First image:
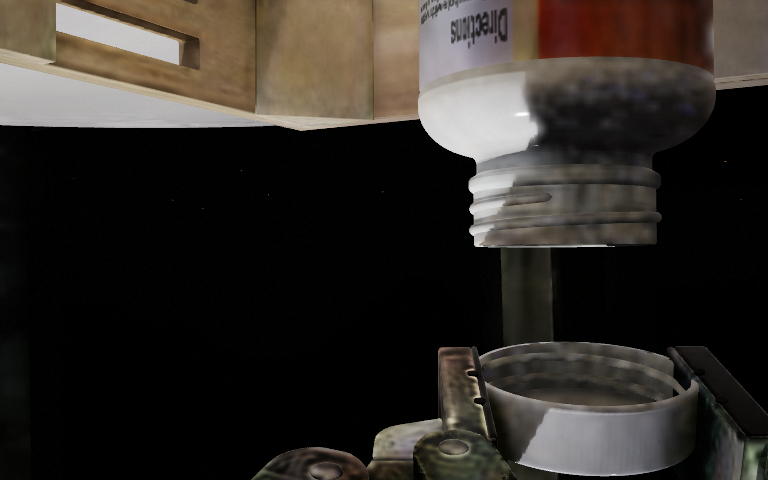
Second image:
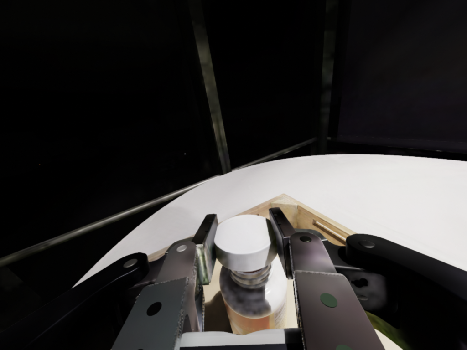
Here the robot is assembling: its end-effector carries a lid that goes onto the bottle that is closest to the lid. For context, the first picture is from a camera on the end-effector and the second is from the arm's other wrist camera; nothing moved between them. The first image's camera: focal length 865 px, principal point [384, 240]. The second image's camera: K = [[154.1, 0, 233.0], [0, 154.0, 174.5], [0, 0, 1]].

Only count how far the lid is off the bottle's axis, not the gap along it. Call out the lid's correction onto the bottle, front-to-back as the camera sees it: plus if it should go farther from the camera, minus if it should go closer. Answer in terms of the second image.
+12.7 mm
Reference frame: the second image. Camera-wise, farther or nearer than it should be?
Nearer
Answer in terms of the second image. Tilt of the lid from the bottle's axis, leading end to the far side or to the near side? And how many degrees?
10° to the near side
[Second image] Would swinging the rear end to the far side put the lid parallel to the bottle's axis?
No
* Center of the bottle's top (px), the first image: [563, 245]
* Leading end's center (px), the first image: [581, 370]
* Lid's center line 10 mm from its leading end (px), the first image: [580, 423]
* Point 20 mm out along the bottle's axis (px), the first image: [564, 348]
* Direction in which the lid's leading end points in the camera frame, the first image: [-0.01, -0.99, -0.15]
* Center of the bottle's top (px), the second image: [248, 253]
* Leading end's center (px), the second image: [246, 245]
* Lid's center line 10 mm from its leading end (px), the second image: [244, 232]
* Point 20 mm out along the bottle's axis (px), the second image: [246, 233]
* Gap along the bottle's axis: 22.7 mm
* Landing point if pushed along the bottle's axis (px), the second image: [249, 268]
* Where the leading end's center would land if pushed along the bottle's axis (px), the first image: [579, 244]
